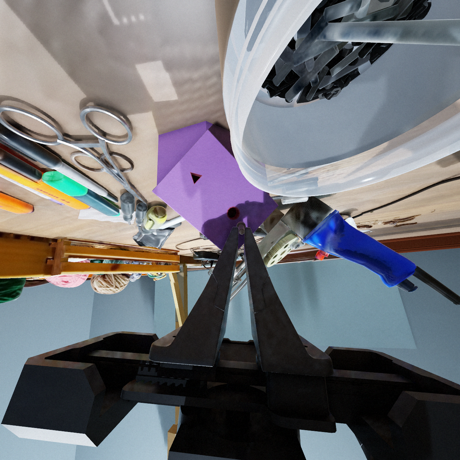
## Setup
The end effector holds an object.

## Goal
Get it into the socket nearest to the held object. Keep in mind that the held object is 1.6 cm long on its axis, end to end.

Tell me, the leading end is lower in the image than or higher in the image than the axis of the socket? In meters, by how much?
0.0082 m lower
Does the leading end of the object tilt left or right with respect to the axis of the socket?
right
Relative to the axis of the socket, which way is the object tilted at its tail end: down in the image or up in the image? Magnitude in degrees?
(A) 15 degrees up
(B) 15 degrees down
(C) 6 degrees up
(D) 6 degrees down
D
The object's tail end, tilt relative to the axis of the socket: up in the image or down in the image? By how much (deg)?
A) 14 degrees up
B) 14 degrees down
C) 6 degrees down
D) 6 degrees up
C
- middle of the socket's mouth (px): (233, 213)
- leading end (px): (241, 225)
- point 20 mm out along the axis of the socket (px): (239, 215)
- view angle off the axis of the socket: 13 degrees
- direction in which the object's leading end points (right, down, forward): [0.03, -0.28, 0.96]
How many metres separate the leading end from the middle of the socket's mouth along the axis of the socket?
Unclear when looking along the axis: roughly 0.0000 to 0.0150 m. A look from the side would settle it.
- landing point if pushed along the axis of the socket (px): (237, 223)
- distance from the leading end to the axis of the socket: 0.0090 m
